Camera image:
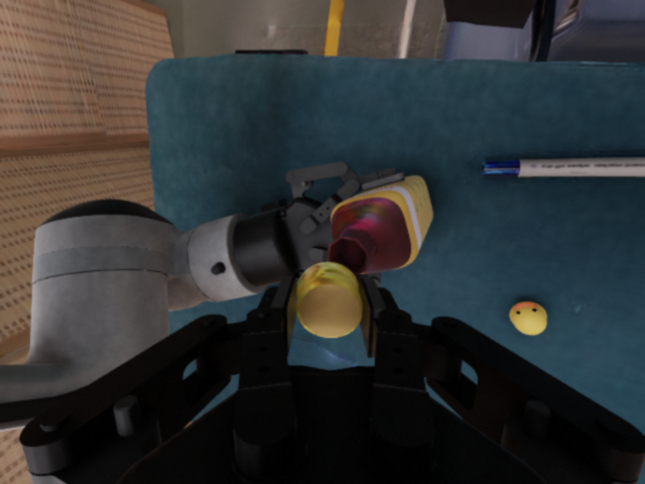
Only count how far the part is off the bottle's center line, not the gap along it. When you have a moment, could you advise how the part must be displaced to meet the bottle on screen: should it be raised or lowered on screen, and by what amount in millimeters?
Raised, 8.6 mm
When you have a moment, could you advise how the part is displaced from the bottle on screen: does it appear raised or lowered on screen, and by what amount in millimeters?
Lowered, 8.6 mm
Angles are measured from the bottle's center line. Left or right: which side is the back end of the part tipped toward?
Right
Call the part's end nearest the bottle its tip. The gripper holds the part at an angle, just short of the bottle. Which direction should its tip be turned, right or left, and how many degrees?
Right, 23 degrees
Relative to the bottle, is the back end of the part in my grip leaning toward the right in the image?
Yes
